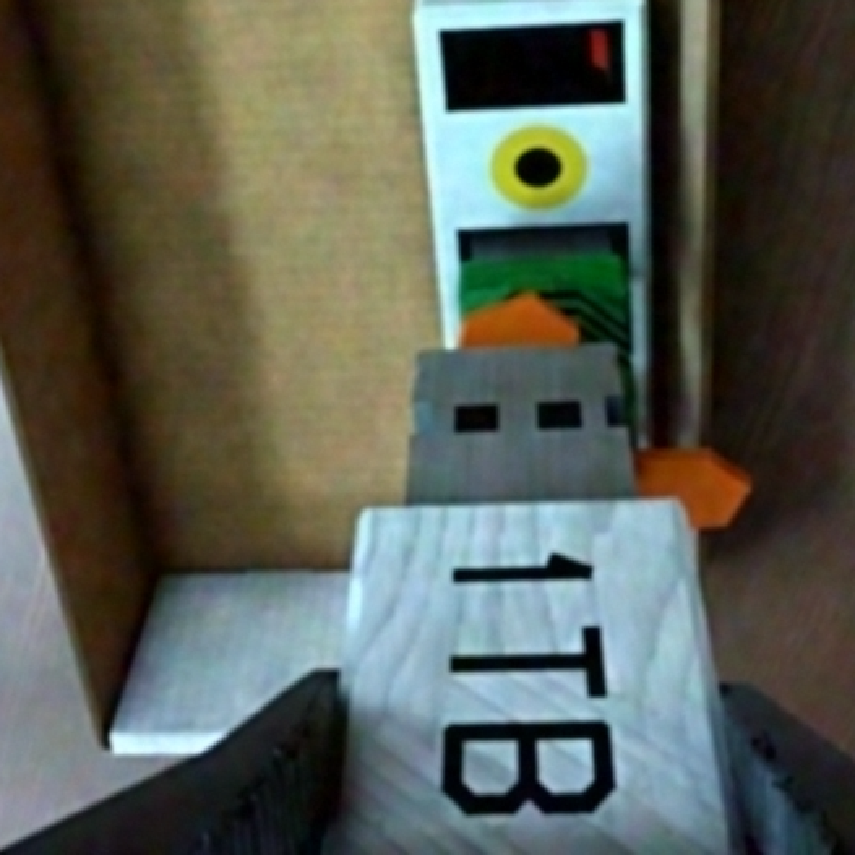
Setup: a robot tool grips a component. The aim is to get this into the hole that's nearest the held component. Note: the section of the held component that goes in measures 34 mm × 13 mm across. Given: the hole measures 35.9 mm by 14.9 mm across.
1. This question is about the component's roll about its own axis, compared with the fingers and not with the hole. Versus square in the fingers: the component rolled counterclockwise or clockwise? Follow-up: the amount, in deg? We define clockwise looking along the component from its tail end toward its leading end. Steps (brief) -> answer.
Across its leading end, its midline runs from (420, 374) to (615, 367)
Square in the fingers, that would run from (420, 373) to (615, 368)
So it's rolled about 1° counterclockwise
Answer: counterclockwise, 1 degree
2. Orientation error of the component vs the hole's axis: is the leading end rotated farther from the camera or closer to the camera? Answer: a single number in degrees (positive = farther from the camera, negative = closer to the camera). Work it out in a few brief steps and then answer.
If it were straight, the component would be seen about 40° from end-on
It's seen about 41° from end-on
Its tail end leans 41 - 40 = 1° farther from the camera, so its leading end points closer to the camera
Answer: -1
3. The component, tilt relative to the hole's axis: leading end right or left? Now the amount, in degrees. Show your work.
Leading end at (517, 371)
50 mm back along its center line: (525, 620)
If it were straight, that would be at (521, 615)
The difference has a component of 4.0 px right
At about 7.33 px/mm, that's 4.0 / 7.33 = 0.5 mm
Its tail end leans asin(0.5 / 50) = 1° that way, so its leading end points left
Answer: left, 1 degree
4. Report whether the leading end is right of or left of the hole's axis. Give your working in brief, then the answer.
Leading end at (517, 371), hole at (533, 67)
Gap along the axis ≈ 92.0 mm
Pushed straight in, it lands at (513, 114)
Its miss has a component of 21.4 px left
Scale that way ≈ 4.24 px/mm
Offset = 21.4 / 4.24 = 5.0 mm
Answer: left
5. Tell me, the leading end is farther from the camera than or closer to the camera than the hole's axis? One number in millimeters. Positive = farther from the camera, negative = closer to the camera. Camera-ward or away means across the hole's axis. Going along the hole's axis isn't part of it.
12.4
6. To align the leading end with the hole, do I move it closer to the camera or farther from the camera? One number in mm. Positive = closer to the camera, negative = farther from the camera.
12.4
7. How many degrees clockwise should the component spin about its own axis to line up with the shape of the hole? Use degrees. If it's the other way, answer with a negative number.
0
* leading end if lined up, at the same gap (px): (545, 312)
